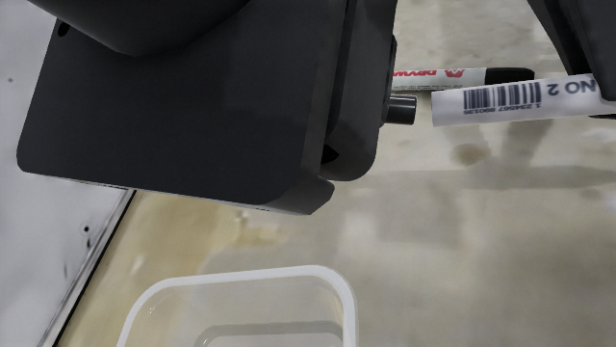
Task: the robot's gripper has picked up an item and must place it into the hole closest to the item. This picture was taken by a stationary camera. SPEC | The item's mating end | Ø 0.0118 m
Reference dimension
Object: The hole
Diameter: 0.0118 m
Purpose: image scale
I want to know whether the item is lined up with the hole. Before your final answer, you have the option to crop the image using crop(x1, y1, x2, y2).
crop(370, 60, 470, 160)
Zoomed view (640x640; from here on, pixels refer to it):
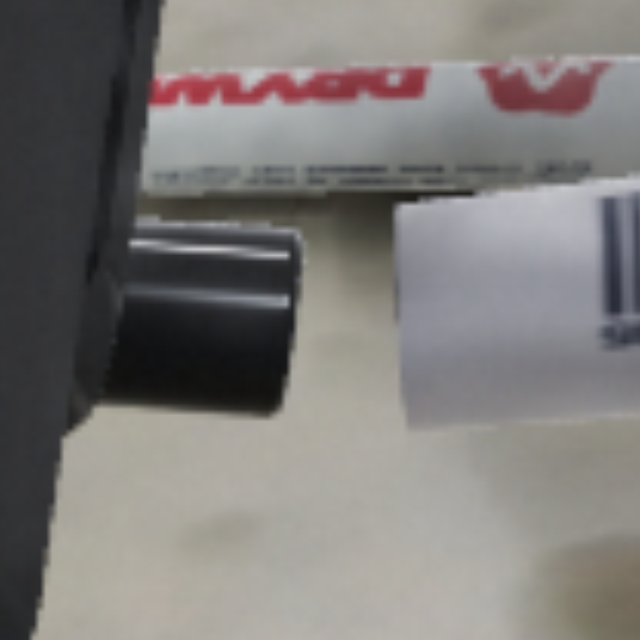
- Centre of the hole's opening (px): (403, 320)
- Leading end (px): (291, 325)
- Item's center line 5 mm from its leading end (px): (208, 319)
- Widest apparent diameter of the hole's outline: 195 px
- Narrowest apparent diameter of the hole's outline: 11 px
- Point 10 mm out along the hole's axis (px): (237, 336)
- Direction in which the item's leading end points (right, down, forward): [0.97, 0.11, -0.22]
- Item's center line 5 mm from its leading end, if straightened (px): (209, 333)
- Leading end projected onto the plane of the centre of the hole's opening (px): (401, 314)
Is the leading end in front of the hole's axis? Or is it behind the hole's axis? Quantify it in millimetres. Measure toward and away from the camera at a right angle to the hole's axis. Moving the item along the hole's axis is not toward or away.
Unclear from this view: probably between 22 mm in front and 7 mm behind. I'd look again from closer, or from another side.
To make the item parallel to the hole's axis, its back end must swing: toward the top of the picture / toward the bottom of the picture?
Down
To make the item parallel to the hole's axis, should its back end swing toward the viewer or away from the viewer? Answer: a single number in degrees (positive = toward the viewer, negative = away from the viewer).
-9
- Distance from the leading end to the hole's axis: 2 mm
